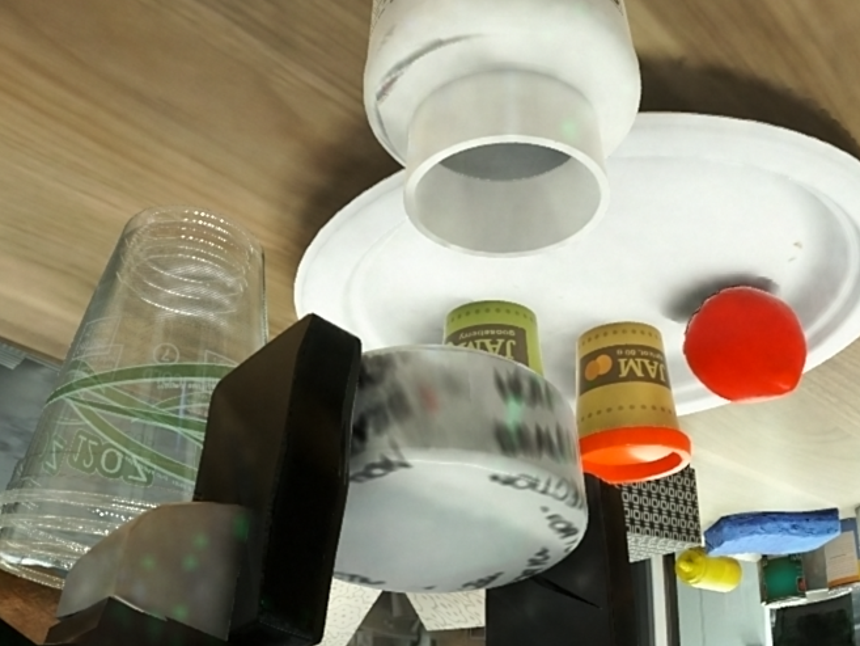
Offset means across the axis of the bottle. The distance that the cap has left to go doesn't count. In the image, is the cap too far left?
Yes
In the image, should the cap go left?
No
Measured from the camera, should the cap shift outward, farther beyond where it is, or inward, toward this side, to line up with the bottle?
Inward
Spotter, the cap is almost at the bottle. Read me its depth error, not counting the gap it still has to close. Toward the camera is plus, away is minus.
-3 mm
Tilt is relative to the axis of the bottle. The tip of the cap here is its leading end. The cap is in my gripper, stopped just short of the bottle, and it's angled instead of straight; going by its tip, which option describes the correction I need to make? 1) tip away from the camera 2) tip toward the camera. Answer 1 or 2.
2
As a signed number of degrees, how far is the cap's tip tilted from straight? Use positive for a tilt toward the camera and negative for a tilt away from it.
-13°
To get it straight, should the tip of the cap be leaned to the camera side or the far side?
Lean it 13° to the camera side.
